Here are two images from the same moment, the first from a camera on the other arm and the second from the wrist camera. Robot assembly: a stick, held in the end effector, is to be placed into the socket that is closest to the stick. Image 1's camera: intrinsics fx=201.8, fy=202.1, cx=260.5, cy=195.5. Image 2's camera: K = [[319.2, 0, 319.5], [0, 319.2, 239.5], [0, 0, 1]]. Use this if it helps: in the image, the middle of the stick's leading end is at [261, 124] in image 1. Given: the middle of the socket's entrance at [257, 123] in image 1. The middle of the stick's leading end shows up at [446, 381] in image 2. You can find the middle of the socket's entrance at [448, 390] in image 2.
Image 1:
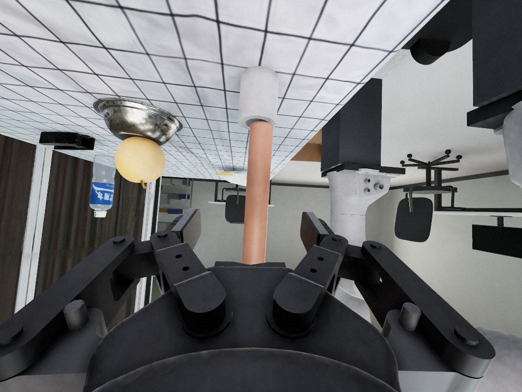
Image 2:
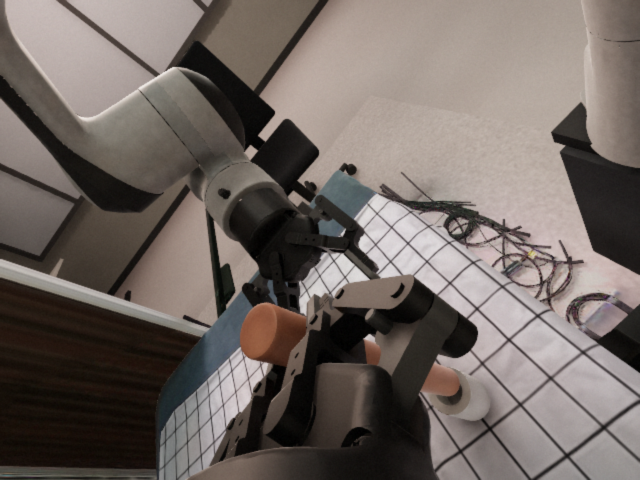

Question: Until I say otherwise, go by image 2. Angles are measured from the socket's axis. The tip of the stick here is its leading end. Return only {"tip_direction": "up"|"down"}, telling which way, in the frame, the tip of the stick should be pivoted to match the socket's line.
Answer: {"tip_direction": "down"}
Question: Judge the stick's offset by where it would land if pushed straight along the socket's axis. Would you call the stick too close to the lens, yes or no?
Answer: No
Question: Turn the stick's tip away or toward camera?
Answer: toward
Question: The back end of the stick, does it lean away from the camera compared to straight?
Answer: No
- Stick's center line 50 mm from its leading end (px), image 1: [259, 170]
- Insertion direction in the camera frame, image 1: [0.05, -1.00, 0.06]
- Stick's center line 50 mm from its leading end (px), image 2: [426, 376]
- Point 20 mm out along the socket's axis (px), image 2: [439, 386]
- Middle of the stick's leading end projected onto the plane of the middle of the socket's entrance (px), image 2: [447, 382]
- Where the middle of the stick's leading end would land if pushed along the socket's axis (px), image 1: [261, 122]
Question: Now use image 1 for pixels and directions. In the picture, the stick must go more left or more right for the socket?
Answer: More left
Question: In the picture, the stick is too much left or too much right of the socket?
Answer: Too much right
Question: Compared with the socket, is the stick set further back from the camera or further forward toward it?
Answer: Further forward
